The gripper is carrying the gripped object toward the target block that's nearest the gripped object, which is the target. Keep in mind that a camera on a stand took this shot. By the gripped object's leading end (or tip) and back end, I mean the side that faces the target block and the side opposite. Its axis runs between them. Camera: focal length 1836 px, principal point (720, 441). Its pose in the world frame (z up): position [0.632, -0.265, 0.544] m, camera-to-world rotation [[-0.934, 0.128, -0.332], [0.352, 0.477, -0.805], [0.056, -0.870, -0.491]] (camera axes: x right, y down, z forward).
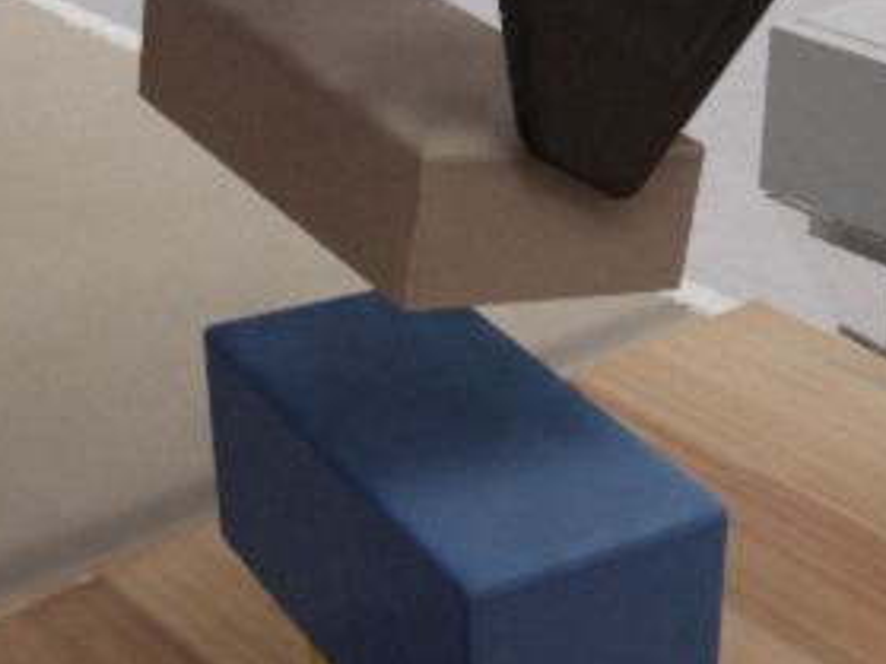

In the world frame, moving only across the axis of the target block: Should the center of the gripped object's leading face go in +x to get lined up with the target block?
no

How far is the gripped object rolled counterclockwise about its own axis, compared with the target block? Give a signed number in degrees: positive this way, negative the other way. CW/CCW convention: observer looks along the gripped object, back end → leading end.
0

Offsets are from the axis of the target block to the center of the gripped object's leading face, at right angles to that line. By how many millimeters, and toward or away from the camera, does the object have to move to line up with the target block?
6.1 mm toward the camera.

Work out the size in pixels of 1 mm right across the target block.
10.2

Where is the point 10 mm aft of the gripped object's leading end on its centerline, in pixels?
(402, 83)

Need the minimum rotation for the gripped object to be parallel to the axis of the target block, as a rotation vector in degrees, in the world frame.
[-2, 8, 0]

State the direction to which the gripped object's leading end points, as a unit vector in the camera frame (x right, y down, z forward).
[-0.18, 0.90, 0.41]

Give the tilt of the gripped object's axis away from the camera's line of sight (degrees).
72

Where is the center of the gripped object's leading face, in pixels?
(391, 184)

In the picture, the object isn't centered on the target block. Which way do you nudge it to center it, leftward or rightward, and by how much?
Rightward, 4.8 mm

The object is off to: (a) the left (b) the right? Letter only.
a

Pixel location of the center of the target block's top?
(447, 406)

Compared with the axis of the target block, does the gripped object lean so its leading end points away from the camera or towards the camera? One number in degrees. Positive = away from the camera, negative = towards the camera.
-4

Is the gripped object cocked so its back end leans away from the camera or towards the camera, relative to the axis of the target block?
away

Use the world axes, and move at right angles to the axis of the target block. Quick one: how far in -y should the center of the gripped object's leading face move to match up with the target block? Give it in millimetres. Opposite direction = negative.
-7.0

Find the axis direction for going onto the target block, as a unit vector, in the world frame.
[0.00, 0.00, -1.00]

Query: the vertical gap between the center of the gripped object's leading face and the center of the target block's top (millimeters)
21.0

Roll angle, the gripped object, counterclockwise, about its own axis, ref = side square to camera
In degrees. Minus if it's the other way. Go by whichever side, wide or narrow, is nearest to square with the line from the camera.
+29

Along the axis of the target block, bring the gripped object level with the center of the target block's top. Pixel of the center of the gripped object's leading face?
(397, 379)

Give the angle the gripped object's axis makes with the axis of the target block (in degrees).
9
